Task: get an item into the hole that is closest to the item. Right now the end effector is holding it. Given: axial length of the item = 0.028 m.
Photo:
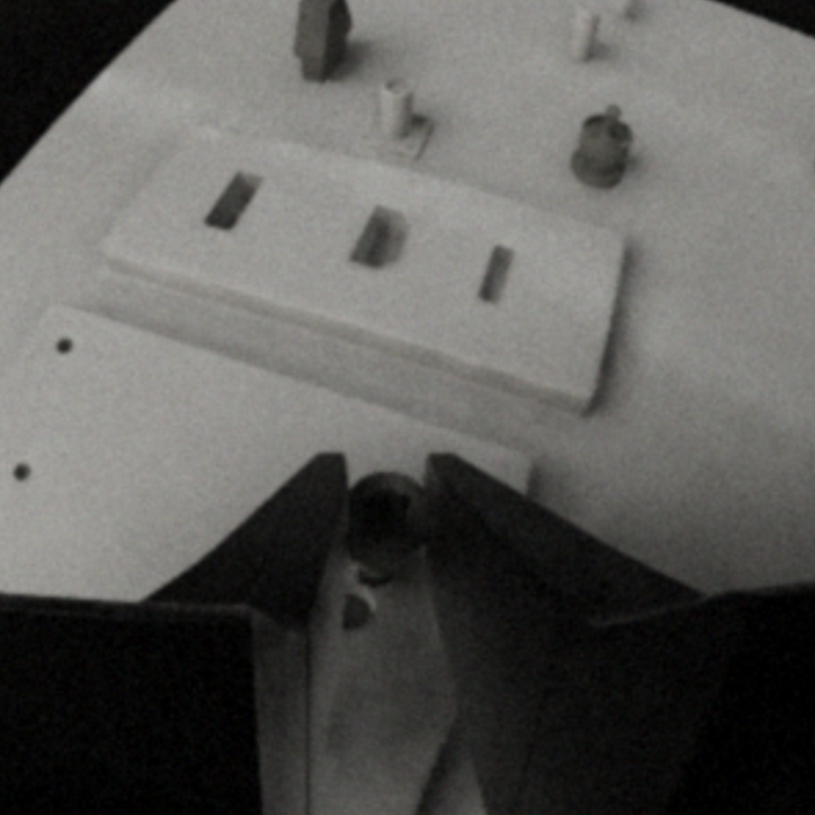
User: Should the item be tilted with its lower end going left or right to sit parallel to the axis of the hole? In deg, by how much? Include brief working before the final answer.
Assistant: Lower end at [372, 565]
20 mm back along its center line: [383, 530]
If it were straight, that would be at [375, 526]
The difference has a component of 8.1 px right
At about 6.71 px/mm, that's 8.1 / 6.71 = 1.2 mm
Its back end leans asin(1.2 / 20) = 3° that way, so its lower end points left
So: 3° right

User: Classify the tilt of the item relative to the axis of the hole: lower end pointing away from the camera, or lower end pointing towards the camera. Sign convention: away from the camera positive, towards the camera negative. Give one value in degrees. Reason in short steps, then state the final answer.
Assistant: If it were straight, the item would be seen about 17° from end-on
It's seen about 16° from end-on
Its back end leans 17 - 16 = 1° towards the camera, so its lower end points away from the camera
So: 1

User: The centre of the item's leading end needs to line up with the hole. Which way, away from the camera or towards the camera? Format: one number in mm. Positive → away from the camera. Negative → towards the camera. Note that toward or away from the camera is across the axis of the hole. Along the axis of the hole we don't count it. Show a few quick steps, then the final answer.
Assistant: Lower end at [372, 565], hole at [348, 605]
Gap along the axis ≈ 1.0 mm
Pushed straight in, it lands at [372, 567]
Its miss has a component of 38.5 px away from the camera
Scale that way ≈ 5.5 px/mm
Offset = 38.5 / 5.5 = 7.0 mm
So: -7.0

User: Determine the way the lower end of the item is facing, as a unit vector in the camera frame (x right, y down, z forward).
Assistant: [-0.03, 0.46, 0.89]

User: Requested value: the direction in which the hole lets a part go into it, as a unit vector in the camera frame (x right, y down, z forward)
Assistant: [0.03, 0.49, 0.87]
